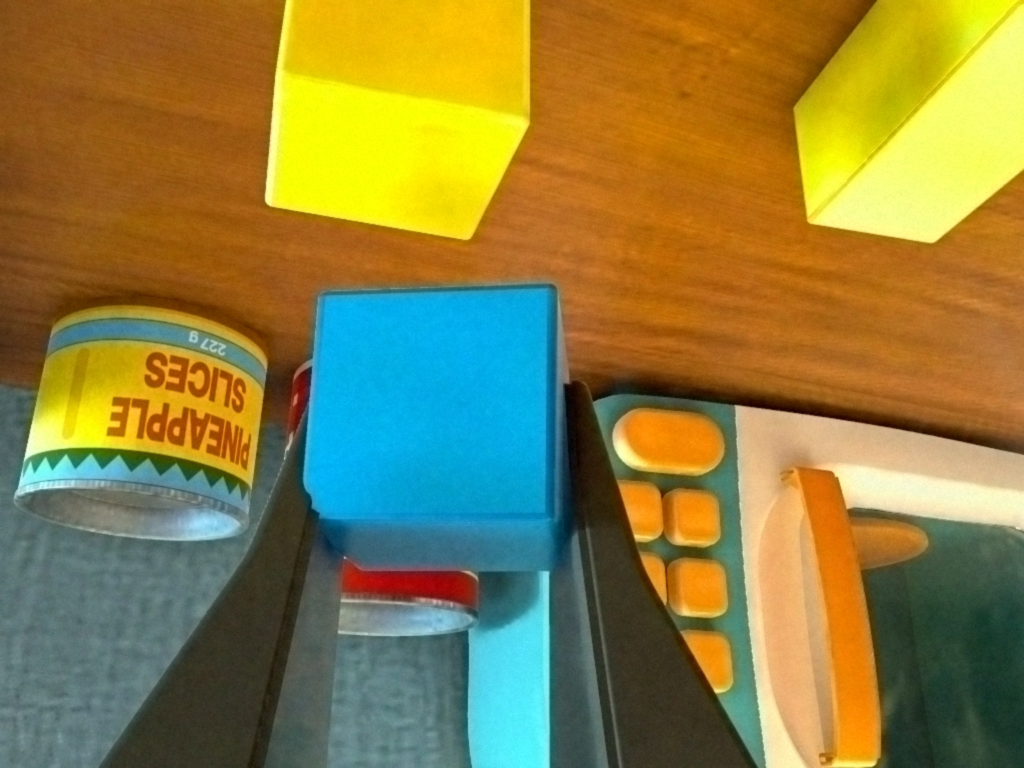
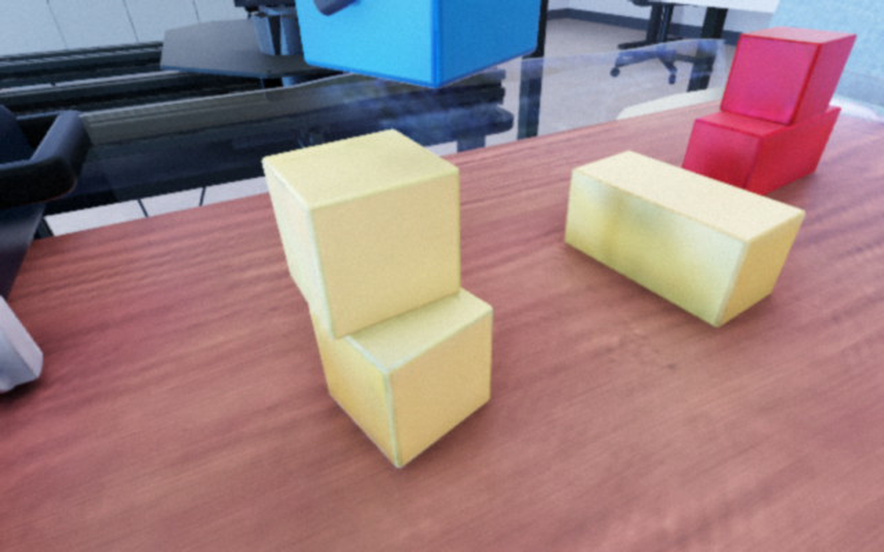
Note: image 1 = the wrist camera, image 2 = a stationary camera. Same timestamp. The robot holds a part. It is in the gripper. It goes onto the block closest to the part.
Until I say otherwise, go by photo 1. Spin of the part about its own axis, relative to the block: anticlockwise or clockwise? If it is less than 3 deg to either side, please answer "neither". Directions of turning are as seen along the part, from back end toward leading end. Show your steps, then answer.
Across its leading end, its midline runs from [346, 335] to [564, 330]
Matched to the block, that would run from [343, 317] to [558, 347]
So it's rolled about 22° anticlockwise
So: Anticlockwise
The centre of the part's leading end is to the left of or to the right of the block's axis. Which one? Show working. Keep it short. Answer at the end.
Leading end at [454, 333], block at [387, 169]
Gap along the axis ≈ 18.5 mm
Pushed straight on, it lands at [459, 216]
Its miss has a component of 74.3 px to the right
Scale that way ≈ 7.36 px/mm
Offset = 74.3 / 7.36 = 10.1 mm
So: Right
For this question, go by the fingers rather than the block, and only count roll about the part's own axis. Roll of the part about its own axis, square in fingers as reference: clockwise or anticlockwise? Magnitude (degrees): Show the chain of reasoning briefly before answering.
Across its leading end, its midline runs from [346, 335] to [564, 330]
Square in the fingers, that would run from [343, 327] to [563, 338]
So it's rolled about 10° anticlockwise
So: Anticlockwise, 10 deg
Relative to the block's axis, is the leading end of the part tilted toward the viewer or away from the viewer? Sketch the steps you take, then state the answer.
If it were straight, the part would be seen about 64° from end-on
It's seen about 65° from end-on
Its back end leans 65 - 64 = 1° away from the viewer, so its leading end points toward the viewer
So: Toward
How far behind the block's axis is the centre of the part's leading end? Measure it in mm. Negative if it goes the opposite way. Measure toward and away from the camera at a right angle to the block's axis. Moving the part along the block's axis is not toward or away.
+9.8
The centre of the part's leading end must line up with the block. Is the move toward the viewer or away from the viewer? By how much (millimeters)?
Toward, 9.8 mm
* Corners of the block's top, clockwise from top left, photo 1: [274, 72], [532, 123], [474, 244], [262, 209]
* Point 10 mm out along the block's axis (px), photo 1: [382, 234]
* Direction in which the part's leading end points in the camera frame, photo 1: [0.02, -0.93, 0.37]
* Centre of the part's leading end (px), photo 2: [423, 58]
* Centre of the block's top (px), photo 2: [357, 161]
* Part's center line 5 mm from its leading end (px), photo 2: [422, 26]
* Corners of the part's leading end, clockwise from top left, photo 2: [302, 64], [413, 36], [538, 52], [437, 91]
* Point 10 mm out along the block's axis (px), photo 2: [350, 109]
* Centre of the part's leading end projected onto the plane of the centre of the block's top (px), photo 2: [428, 160]
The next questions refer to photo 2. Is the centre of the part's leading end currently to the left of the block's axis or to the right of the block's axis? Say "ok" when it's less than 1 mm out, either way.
Right
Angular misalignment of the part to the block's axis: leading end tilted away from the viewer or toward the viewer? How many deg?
Away, 2 deg
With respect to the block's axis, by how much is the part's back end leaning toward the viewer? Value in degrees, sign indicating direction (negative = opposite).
+2
